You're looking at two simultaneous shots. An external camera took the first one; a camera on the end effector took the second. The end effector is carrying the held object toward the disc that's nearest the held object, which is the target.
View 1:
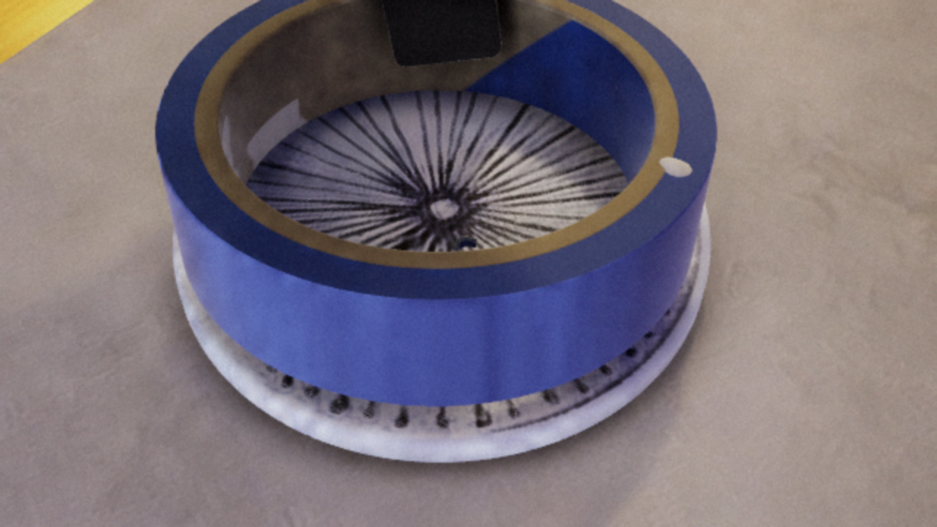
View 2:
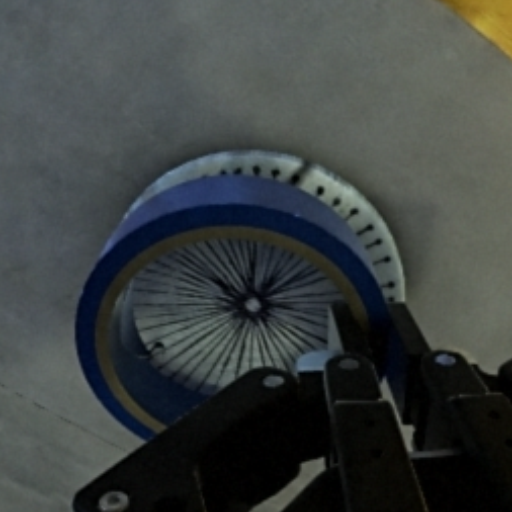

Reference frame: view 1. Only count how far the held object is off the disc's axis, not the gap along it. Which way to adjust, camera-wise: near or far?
Far.
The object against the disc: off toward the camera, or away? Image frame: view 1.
toward the camera
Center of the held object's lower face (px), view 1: (438, 206)
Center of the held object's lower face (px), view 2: (234, 312)
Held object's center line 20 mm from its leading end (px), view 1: (438, 120)
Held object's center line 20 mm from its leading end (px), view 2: (232, 347)
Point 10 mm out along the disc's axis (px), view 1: (442, 175)
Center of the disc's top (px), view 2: (251, 304)
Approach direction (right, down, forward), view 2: [0.09, -0.58, 0.81]
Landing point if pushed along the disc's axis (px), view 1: (438, 229)
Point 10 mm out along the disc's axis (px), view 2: (247, 320)
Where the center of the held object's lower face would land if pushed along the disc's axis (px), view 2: (237, 302)
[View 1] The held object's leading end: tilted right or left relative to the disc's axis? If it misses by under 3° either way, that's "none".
none
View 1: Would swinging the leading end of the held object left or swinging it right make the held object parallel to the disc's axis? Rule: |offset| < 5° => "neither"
neither
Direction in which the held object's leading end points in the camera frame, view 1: [-0.01, 0.71, 0.70]
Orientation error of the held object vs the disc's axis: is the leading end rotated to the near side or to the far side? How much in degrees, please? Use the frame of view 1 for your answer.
Near side, 6°
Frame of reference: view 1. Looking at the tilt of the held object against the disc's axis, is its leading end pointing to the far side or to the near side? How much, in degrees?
Near side, 6°
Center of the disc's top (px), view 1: (442, 211)
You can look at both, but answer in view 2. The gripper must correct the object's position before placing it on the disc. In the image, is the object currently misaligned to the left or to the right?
To the left
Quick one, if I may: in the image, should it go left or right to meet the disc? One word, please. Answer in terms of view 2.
right
